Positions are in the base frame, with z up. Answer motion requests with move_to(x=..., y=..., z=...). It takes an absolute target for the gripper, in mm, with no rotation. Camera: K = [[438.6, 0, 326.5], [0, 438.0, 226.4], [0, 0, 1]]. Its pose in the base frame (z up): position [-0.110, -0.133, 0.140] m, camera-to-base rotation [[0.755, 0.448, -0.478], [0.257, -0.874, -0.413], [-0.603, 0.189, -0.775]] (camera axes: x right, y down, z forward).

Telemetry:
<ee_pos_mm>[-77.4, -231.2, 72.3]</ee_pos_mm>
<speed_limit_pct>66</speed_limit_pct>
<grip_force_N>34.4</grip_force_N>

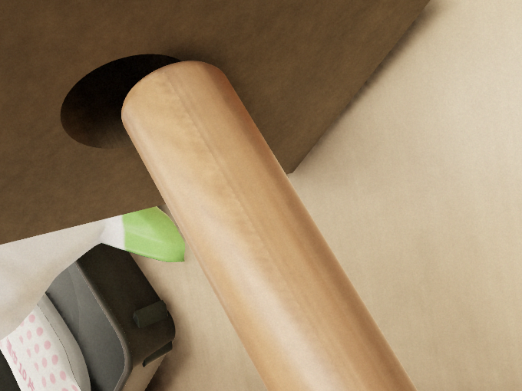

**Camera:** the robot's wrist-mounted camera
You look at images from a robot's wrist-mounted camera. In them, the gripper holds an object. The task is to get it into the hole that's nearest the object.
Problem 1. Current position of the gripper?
[-77.4, -231.2, 72.3]
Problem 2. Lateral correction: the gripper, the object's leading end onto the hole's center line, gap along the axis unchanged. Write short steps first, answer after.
Now at [-77.4, -231.2, 72.3]
Move by [-2.8, -4.6, 6.3]
x: -77.4 - 2.8 = -80.2
y: -231.2 - 4.6 = -235.8
z: 72.3 + 6.3 = 78.6
Final answer: move_to(x=-80.2, y=-235.8, z=78.6)
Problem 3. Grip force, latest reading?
34.4 N
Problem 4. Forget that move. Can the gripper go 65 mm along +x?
move_to(x=-12.4, y=-231.2, z=72.3)
